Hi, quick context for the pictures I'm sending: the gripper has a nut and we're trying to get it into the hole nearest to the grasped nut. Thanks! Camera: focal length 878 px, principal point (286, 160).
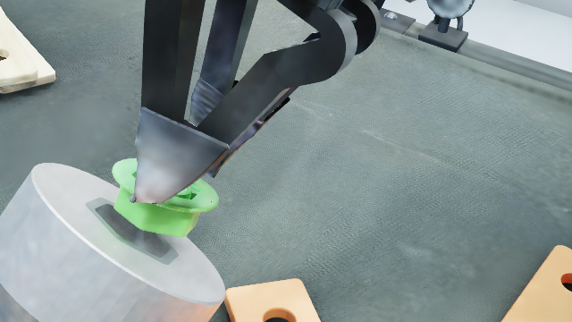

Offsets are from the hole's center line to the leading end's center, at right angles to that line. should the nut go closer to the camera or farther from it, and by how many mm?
closer to the camera, 6 mm
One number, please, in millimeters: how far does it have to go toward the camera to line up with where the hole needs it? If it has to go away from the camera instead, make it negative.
+6 mm
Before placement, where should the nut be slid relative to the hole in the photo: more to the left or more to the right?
It should be slid more to the left.
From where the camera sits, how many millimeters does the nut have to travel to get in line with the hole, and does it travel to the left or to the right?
3 mm, to the left
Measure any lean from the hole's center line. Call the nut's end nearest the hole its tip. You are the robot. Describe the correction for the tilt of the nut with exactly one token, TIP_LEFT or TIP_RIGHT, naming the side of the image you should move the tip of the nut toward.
TIP_LEFT
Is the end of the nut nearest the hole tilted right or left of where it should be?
right
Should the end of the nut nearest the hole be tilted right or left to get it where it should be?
left
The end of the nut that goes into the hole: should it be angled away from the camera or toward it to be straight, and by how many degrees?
Toward the camera, 8°
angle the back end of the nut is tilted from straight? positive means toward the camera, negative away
+8°
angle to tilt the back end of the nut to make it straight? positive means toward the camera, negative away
-8°
